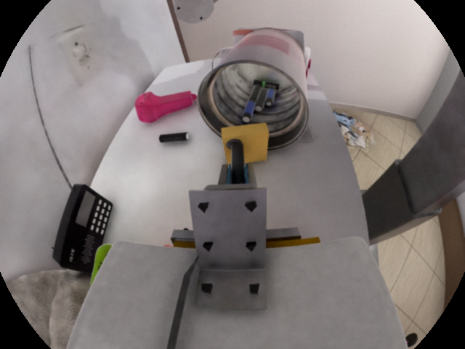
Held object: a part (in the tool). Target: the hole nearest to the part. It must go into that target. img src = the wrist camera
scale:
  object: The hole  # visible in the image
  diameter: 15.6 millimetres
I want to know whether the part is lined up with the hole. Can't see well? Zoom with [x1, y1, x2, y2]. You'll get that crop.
[190, 100, 290, 200]
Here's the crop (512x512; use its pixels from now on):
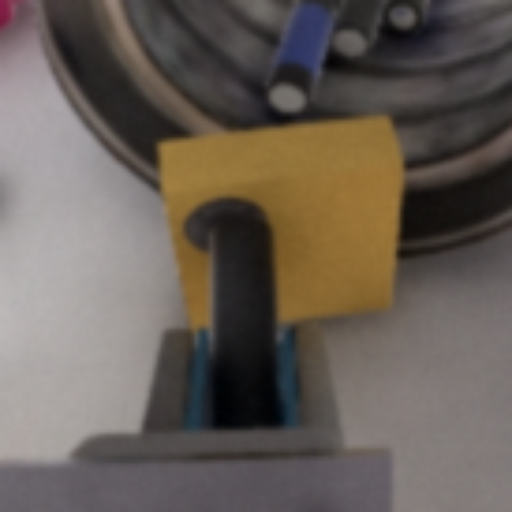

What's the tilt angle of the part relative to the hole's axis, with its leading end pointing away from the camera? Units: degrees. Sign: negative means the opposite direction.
-6.9

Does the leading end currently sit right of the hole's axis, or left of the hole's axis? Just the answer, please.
Right

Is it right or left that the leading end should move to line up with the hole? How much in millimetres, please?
Left, 3.5 mm
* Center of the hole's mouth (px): (226, 227)
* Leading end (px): (242, 228)
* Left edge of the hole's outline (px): (190, 231)
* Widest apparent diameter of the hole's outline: 71 px
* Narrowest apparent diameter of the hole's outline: 47 px
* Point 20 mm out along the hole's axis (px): (234, 298)
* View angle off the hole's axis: 48.2°
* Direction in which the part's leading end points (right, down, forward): [-0.01, -0.91, 0.42]
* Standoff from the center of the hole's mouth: 0.6 mm
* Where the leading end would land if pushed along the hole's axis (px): (242, 226)
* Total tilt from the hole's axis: 8.6°
